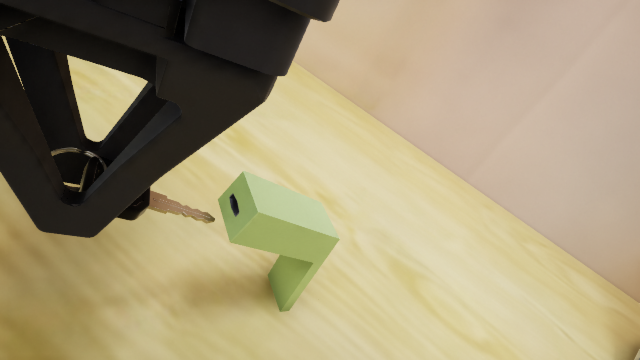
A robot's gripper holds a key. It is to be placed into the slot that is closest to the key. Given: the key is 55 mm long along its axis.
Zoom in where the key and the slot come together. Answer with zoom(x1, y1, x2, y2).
zoom(130, 120, 280, 270)
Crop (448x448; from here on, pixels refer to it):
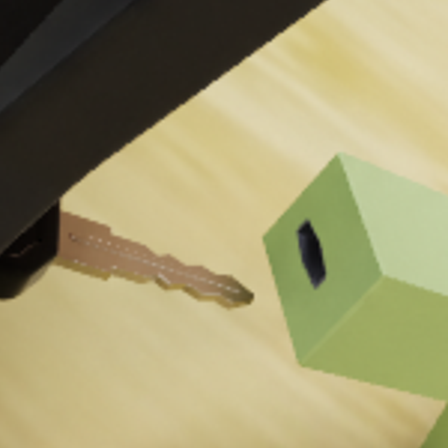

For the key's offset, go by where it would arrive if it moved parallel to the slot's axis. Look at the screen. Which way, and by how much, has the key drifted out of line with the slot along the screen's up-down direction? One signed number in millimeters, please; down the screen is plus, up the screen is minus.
+7.4 mm

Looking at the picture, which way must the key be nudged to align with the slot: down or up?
Up

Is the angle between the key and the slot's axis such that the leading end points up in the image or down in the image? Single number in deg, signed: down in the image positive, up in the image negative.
+1.7

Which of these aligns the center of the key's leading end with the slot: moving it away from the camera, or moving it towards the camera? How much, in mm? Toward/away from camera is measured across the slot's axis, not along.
towards, 4.8 mm

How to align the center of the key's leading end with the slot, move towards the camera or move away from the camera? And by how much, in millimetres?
towards, 4.8 mm

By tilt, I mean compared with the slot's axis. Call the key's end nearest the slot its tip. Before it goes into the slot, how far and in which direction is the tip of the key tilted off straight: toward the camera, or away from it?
8.7° toward the camera

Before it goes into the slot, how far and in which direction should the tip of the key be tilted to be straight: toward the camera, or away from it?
8.7° away from the camera
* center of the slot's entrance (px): (311, 253)
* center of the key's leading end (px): (251, 299)
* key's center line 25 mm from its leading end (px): (48, 233)
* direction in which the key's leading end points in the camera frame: [0.74, 0.35, 0.58]
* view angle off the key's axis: 66.4°
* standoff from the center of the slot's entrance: 2.7 mm
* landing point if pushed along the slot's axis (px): (270, 304)
